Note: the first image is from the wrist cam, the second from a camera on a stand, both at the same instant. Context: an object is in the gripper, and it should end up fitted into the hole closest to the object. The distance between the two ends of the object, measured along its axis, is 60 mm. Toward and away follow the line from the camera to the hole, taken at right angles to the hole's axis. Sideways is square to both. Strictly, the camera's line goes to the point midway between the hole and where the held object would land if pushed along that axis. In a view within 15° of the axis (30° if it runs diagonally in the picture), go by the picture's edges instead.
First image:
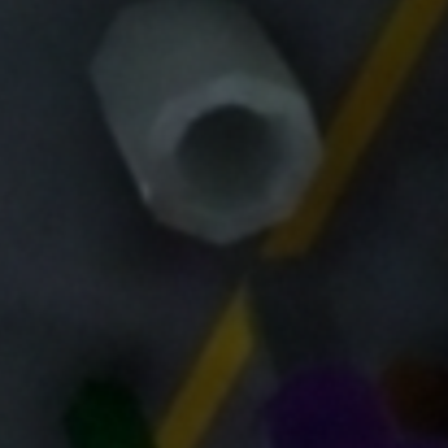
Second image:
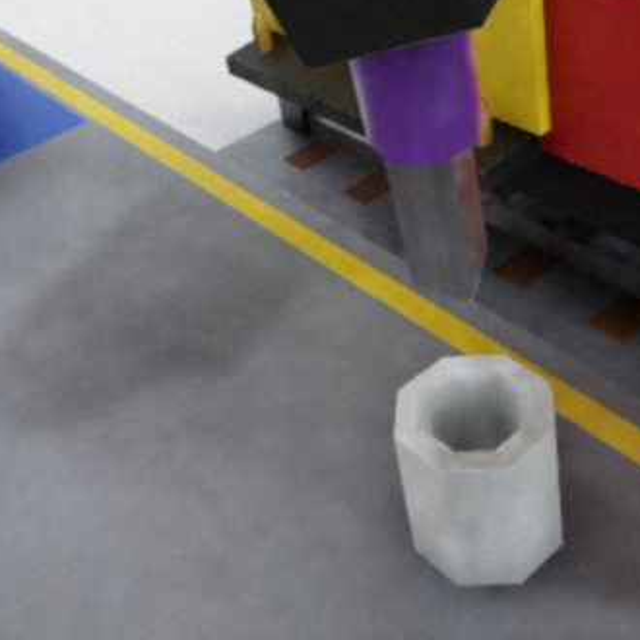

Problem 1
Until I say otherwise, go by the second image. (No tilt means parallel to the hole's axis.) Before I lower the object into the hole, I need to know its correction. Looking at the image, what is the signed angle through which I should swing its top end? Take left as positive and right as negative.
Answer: -2°
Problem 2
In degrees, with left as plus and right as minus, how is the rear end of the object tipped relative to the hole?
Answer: +2°
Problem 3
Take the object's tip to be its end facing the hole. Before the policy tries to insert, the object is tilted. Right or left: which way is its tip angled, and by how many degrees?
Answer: Right, 2 degrees
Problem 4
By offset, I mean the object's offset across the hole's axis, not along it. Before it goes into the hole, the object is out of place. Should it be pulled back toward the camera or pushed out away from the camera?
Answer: Pushed out
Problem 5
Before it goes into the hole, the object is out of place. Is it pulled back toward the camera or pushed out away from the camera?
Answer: Pulled back
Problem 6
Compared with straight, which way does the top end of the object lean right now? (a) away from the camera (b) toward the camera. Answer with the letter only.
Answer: b
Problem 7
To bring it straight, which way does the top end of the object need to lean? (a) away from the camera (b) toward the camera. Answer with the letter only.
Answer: a
